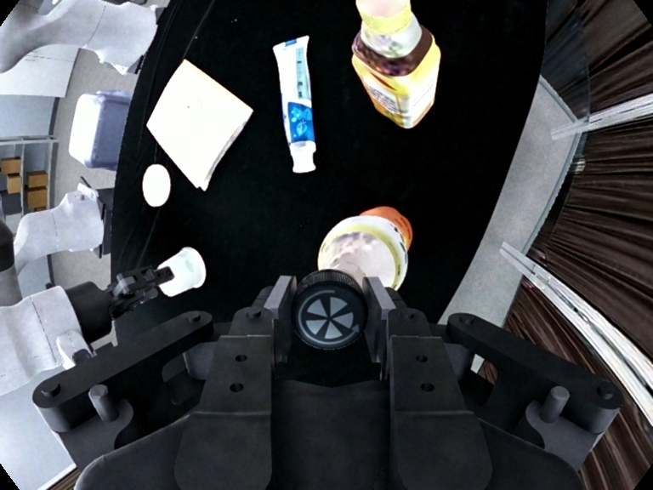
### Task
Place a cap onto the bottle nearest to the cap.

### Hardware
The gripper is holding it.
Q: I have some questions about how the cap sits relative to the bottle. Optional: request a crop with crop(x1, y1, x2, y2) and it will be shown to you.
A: crop(260, 210, 390, 340)
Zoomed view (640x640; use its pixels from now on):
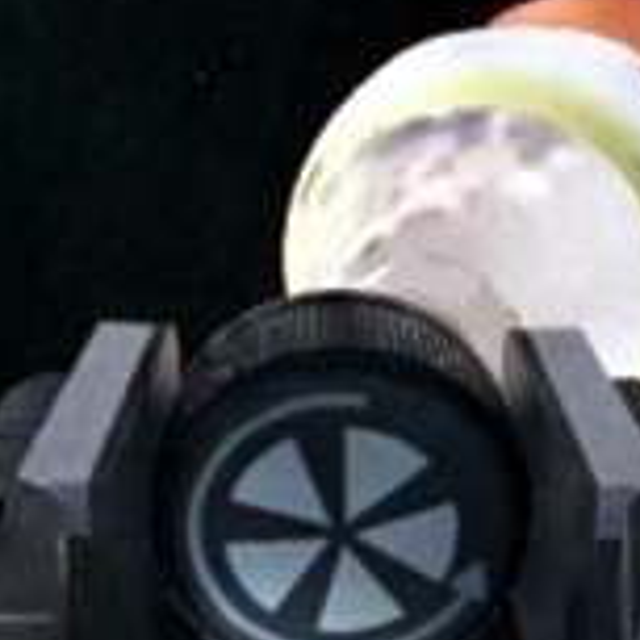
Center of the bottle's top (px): (396,390)
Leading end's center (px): (338,452)
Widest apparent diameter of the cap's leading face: 344 px
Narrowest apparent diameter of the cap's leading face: 310 px
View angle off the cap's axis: 24°
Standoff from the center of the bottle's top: 28.8 mm
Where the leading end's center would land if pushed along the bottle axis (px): (419,349)
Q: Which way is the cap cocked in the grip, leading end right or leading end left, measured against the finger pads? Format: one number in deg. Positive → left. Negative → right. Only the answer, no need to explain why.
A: 0
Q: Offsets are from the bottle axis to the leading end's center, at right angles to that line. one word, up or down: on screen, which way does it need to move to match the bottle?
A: down
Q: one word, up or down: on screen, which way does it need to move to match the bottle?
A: down
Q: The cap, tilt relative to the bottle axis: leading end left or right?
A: Left
